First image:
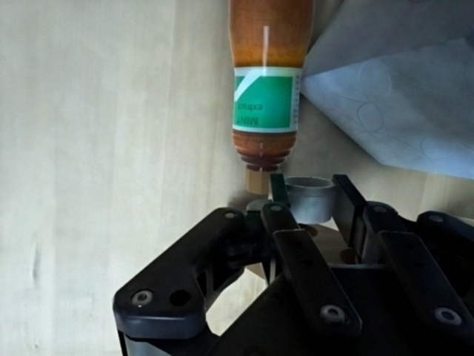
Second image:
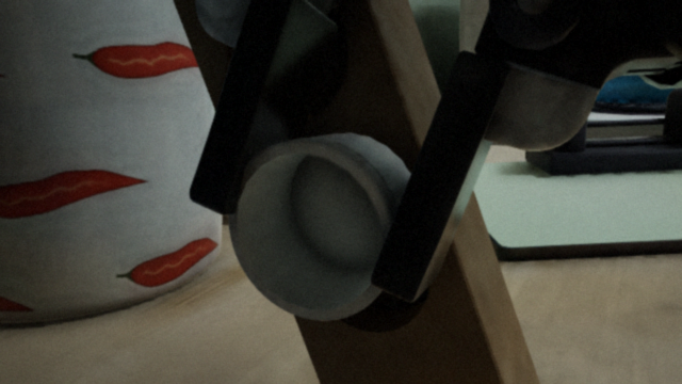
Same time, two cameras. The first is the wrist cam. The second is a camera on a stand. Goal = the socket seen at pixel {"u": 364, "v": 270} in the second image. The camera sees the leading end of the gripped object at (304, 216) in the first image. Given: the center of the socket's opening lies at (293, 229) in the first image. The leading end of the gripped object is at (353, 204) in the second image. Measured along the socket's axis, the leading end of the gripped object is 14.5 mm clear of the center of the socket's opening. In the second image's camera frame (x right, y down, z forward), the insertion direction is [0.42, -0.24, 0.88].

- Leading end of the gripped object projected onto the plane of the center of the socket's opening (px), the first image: (303, 241)

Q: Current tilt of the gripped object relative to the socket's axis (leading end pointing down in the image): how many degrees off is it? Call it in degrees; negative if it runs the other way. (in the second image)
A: +1
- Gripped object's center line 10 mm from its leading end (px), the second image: (331, 218)
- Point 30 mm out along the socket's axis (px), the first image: (296, 182)
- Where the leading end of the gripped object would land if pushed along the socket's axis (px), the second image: (380, 186)
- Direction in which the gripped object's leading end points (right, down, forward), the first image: [-0.02, 0.98, 0.19]

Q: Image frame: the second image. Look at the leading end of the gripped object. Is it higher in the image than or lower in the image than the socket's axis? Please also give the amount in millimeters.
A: 20 mm higher

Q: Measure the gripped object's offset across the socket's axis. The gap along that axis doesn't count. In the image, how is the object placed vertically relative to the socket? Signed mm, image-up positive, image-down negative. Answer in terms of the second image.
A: +20 mm
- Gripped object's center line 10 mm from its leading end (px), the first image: (306, 199)

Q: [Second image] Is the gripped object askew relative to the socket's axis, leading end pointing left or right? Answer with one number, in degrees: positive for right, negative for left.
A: -1
